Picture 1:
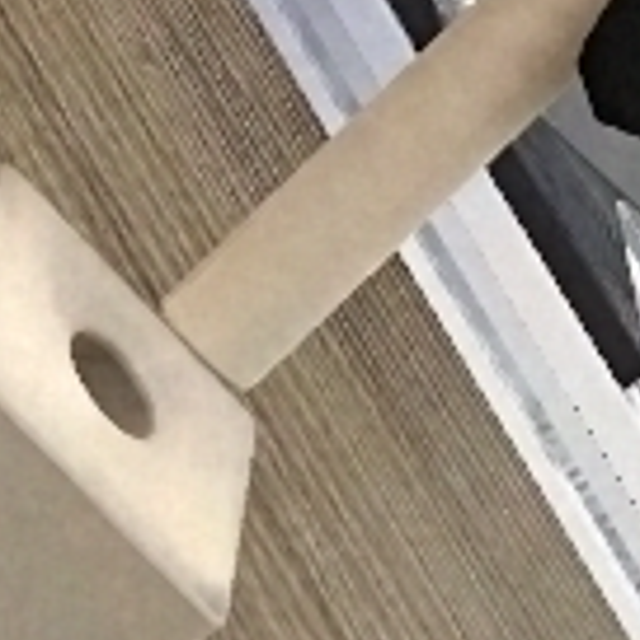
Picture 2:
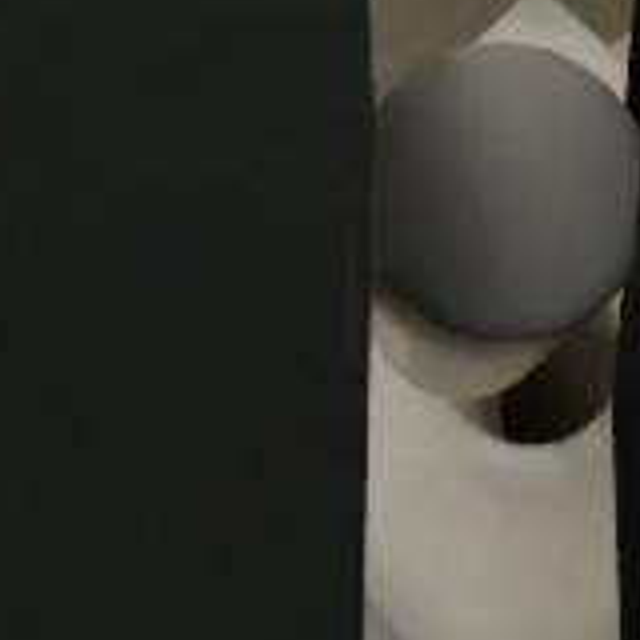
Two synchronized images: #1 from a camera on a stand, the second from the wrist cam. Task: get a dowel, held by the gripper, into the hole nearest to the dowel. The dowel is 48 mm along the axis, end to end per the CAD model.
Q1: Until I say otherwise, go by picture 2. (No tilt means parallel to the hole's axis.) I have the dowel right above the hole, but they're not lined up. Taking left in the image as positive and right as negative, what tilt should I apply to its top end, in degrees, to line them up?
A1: 11.6°
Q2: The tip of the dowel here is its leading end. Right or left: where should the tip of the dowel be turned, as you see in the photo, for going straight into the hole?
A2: right
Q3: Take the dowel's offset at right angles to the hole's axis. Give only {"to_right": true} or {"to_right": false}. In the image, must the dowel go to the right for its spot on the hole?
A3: {"to_right": true}
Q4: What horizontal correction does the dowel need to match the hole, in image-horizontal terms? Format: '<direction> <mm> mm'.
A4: right 2.1 mm
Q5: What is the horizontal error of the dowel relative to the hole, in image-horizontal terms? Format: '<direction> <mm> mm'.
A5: left 2.1 mm
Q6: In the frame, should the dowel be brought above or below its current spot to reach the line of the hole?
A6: Below
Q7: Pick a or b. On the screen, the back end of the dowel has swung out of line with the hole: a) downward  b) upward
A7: a
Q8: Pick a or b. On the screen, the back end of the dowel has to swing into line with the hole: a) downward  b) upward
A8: b
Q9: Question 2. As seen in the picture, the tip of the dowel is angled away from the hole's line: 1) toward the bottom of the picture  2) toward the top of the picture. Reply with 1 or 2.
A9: 2
